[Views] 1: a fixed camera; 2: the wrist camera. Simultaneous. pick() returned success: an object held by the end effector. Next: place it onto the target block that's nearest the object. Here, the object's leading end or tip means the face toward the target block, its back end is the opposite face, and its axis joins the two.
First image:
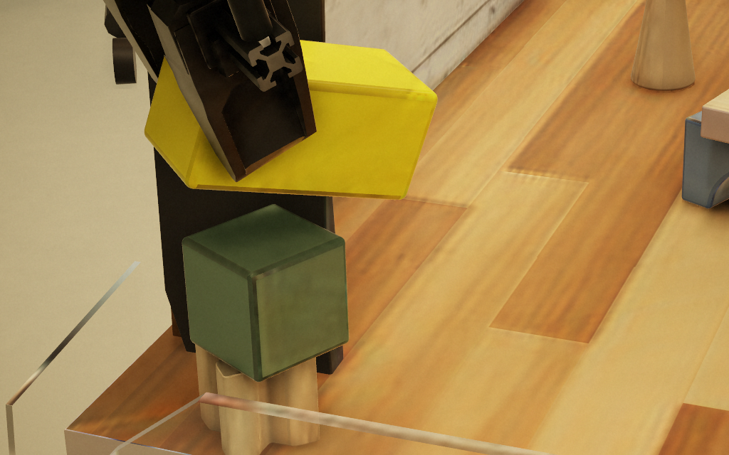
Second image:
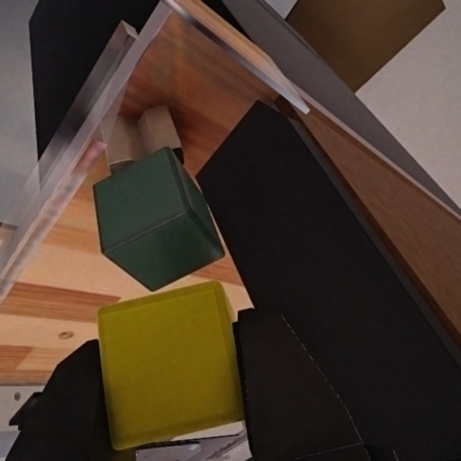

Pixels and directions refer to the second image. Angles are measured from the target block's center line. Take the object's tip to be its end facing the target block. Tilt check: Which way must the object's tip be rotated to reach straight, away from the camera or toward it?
The tip must be rotated 18° away from the camera.
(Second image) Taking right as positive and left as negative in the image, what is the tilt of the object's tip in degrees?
5°
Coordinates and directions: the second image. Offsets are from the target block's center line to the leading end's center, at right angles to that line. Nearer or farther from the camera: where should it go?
nearer
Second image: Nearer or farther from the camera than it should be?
farther
